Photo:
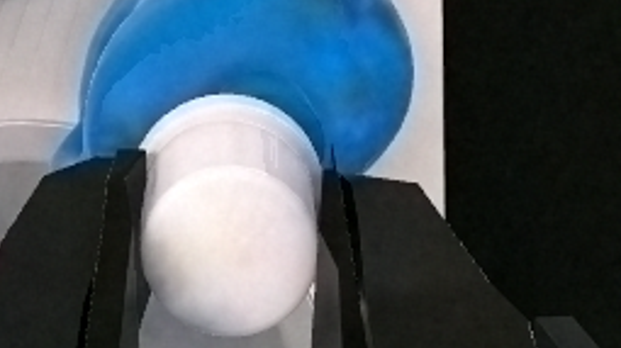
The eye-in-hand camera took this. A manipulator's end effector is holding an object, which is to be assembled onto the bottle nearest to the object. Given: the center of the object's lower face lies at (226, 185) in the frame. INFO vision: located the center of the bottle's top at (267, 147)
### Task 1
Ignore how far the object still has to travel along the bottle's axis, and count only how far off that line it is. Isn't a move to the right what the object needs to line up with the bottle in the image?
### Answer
Yes

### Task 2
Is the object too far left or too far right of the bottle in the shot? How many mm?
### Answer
Left, 6.5 mm

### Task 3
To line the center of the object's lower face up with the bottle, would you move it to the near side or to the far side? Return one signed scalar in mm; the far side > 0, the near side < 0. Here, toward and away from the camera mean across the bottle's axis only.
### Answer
-3.9

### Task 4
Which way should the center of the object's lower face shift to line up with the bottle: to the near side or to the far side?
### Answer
near side

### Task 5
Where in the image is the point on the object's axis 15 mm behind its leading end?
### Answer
(228, 226)

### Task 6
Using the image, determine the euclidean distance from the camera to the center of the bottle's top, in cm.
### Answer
13.6 cm

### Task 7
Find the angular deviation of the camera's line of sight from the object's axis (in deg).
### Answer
18.6 deg

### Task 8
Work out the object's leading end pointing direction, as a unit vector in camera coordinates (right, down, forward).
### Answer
[0.04, -0.13, 0.99]

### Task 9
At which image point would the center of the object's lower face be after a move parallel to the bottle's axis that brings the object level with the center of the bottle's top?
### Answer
(226, 183)

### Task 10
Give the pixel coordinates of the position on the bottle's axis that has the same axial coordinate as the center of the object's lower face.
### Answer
(268, 148)

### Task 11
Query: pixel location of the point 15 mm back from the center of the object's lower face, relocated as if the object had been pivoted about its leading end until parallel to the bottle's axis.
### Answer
(231, 226)

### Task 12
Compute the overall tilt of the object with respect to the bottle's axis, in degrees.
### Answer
1.3 deg
